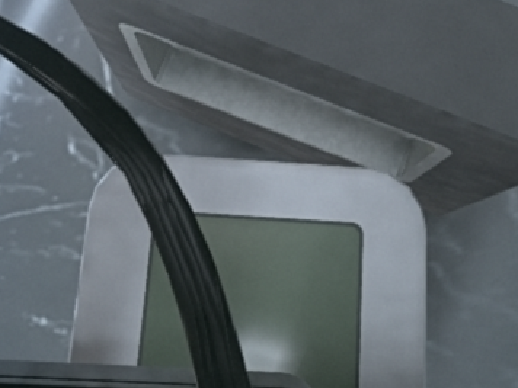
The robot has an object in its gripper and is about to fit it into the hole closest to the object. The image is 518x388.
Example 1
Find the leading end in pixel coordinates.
[261, 179]
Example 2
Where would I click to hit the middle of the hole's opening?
[280, 111]
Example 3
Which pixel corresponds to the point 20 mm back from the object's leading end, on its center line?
[255, 259]
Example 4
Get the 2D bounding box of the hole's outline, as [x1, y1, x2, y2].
[131, 28, 439, 178]
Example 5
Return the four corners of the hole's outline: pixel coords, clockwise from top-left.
[131, 28], [439, 147], [398, 178], [155, 84]
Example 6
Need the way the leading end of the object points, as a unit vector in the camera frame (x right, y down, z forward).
[0.05, -0.96, 0.29]
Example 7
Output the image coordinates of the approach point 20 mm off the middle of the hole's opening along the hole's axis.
[251, 183]
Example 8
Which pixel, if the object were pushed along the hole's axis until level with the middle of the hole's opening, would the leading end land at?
[286, 114]
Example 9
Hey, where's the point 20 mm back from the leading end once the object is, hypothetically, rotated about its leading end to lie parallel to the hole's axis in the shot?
[230, 254]
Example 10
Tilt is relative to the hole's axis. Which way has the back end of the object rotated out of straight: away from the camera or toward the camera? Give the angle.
Toward the camera, 4°
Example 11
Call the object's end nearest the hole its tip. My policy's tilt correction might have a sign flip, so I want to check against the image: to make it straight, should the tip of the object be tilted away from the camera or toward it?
The tip should be tilted toward the camera.
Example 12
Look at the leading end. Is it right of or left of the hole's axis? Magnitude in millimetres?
2 mm right
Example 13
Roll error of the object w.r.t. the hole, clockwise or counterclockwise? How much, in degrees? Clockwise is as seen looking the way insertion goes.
0°
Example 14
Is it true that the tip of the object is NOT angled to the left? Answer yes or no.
no
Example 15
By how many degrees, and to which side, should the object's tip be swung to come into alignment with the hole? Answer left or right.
17 degrees, right
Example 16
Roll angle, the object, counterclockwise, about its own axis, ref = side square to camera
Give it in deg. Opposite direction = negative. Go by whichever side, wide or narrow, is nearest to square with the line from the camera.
-1
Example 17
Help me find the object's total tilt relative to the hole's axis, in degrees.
18
